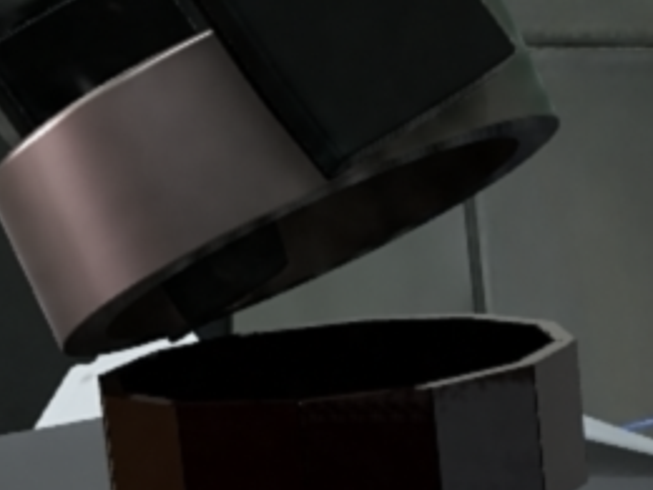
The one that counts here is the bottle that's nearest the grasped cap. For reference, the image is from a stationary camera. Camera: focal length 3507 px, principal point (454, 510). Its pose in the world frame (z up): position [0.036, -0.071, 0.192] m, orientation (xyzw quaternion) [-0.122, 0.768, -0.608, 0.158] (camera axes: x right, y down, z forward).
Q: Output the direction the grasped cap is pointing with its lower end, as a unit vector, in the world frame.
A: [-0.41, 0.10, -0.91]

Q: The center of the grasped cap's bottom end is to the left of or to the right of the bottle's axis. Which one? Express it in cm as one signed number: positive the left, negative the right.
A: +0.10

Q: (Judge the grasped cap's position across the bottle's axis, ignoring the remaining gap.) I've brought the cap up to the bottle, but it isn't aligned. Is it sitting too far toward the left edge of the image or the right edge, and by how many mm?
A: The left edge, 1.0 mm
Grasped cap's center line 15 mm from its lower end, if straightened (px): (297, 89)

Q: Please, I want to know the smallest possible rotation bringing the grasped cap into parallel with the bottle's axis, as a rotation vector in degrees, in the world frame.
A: [-6, -24, 0]
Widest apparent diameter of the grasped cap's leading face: 548 px
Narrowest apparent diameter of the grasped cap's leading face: 78 px

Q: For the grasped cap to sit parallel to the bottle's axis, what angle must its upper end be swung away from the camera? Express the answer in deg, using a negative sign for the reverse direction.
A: -16.2

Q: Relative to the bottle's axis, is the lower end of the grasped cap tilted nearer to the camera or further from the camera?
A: Nearer

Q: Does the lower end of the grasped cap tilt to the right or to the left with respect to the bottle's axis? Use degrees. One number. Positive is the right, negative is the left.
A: +19.0
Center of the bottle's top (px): (335, 356)
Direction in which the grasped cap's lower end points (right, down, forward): [0.42, 0.90, -0.06]
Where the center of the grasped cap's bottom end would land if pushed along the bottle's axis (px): (325, 357)

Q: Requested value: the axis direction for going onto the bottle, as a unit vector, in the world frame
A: [0.00, 0.00, -1.00]
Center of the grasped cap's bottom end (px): (313, 239)
